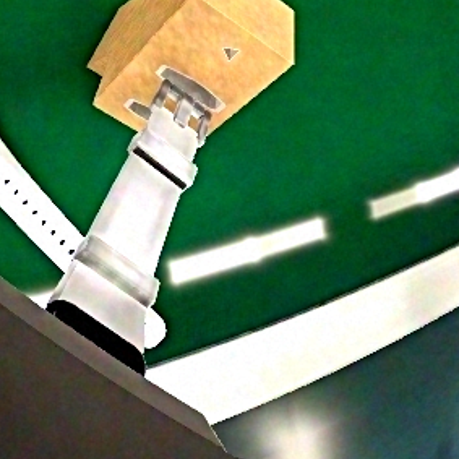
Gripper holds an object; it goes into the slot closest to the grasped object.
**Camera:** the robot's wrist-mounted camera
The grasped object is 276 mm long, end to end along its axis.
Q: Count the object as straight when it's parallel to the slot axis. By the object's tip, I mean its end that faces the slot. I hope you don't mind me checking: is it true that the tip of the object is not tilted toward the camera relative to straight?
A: Yes

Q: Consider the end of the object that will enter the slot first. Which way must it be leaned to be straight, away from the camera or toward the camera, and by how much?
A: Toward the camera, 12°

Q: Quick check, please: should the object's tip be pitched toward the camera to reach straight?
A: Yes

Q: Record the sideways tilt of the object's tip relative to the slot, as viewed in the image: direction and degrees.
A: Right, 7°

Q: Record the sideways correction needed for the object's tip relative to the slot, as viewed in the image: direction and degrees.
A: Left, 7°
